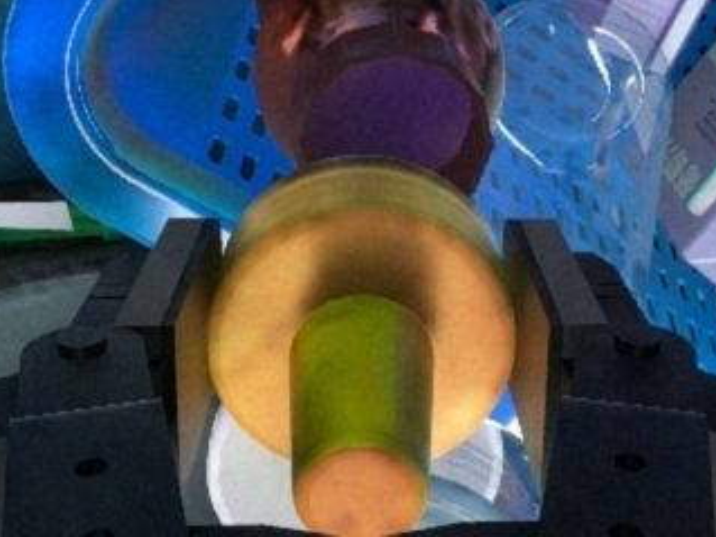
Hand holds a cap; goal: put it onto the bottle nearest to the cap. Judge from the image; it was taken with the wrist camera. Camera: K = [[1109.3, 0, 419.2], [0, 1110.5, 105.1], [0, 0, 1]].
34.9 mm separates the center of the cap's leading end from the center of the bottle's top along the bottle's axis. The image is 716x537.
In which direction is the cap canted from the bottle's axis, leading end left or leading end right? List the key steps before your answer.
Leading end at (362, 279)
30 mm back along its center line: (361, 401)
If it were straight, that would be at (375, 405)
The difference has a component of 13.1 px left
At about 8.28 px/mm, that's 13.1 / 8.28 = 1.6 mm
Its back end leans asin(1.6 / 30) = 3° that way, so its leading end points right
Final answer: right
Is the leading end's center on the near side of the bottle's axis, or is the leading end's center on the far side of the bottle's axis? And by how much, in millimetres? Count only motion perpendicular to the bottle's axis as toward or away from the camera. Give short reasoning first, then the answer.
Leading end at (362, 279), bottle at (392, 143)
Gap along the axis ≈ 34.9 mm
Pushed straight on, it lands at (351, 178)
Its miss has a component of 28.3 px to the far side
Scale that way ≈ 5.22 px/mm
Offset = 28.3 / 5.22 = 5.4 mm
Final answer: 5.4 mm to the far side
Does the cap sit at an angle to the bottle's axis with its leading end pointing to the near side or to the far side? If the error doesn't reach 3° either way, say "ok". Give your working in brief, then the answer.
If it were straight, the cap would be seen about 30° from end-on
It's seen about 29° from end-on
Its back end leans 30 - 29 = 1° to the near side, so its leading end points to the far side
Final answer: ok
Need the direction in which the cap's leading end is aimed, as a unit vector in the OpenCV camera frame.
[-0.05, -0.34, 0.94]
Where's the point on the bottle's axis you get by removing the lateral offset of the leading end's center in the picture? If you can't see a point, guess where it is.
(411, 239)
